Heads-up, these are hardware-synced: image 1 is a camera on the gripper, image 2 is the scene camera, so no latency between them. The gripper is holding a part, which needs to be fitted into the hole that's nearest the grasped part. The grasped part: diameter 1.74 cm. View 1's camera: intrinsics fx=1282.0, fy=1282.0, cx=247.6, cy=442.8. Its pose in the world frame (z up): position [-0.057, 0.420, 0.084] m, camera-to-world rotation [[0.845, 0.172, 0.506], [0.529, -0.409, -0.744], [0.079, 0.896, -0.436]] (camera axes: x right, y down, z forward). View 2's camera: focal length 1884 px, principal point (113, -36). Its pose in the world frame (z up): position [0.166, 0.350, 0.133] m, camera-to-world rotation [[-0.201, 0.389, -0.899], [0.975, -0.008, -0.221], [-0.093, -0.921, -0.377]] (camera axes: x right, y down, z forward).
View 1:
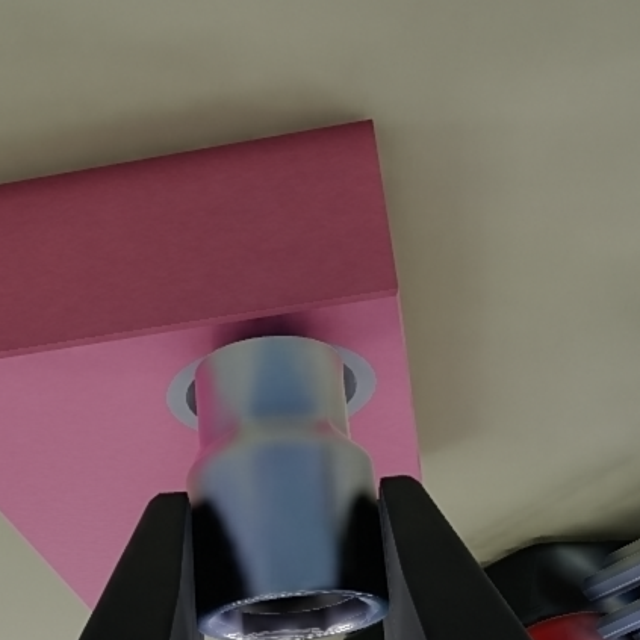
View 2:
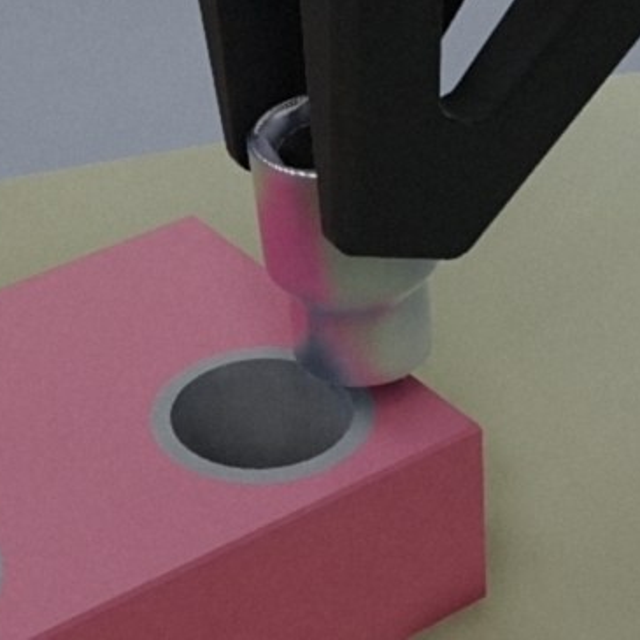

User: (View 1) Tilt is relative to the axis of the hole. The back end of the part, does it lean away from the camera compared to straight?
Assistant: Yes
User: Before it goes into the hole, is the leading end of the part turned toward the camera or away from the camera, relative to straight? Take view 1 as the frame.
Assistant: toward
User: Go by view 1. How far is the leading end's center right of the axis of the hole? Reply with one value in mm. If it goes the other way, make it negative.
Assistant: -0.1
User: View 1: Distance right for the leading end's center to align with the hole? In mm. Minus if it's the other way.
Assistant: 0.1
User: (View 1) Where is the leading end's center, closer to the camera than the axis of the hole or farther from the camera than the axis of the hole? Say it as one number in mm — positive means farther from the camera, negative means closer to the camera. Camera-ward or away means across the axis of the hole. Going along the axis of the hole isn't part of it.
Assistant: -11.9
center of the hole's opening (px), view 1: (271, 393)
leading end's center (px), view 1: (268, 368)
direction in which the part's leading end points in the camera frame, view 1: [-0.09, -0.92, 0.38]
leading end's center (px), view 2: (363, 343)
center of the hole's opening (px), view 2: (261, 411)
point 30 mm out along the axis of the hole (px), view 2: (241, 141)
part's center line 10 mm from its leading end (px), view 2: (353, 259)
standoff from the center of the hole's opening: 3.6 mm
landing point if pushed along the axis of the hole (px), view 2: (364, 373)
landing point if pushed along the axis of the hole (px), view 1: (265, 336)
